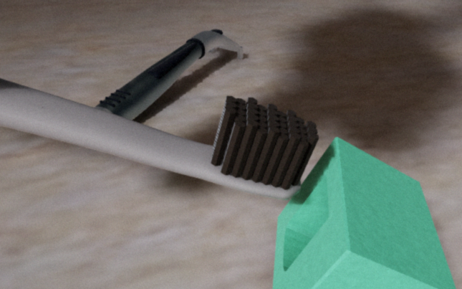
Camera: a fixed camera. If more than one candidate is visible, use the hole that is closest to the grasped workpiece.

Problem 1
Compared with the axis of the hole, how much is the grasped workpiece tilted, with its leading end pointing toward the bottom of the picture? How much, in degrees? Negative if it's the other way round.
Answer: -10.8
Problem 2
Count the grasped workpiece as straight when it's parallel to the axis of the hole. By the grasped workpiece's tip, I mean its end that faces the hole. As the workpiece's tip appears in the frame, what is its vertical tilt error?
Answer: Tip tilted up
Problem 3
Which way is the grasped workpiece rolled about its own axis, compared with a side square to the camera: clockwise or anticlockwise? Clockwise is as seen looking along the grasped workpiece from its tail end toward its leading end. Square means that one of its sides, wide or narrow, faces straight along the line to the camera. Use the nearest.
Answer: Clockwise
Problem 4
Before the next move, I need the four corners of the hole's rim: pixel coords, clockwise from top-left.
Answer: (326, 172), (329, 218), (282, 275), (284, 227)
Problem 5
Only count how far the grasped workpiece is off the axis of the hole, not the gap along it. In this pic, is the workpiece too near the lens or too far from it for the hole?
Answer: Too near
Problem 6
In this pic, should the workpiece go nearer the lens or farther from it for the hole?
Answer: Farther
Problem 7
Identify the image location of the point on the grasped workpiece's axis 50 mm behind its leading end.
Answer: (54, 92)
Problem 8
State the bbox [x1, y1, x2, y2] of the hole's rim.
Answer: [282, 172, 329, 275]
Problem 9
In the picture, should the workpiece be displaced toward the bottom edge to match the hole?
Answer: Yes
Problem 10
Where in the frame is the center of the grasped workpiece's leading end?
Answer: (309, 162)
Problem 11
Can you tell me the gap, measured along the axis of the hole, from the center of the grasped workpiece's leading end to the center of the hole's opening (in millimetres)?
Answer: 6.6 mm
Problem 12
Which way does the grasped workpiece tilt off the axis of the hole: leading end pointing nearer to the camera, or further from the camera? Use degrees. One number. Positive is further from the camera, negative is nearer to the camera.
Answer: -0.9
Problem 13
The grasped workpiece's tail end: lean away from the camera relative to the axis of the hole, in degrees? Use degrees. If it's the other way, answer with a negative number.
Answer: 0.9
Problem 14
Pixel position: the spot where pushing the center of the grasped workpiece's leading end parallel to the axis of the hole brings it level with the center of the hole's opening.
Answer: (333, 175)
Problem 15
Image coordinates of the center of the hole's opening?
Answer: (304, 223)
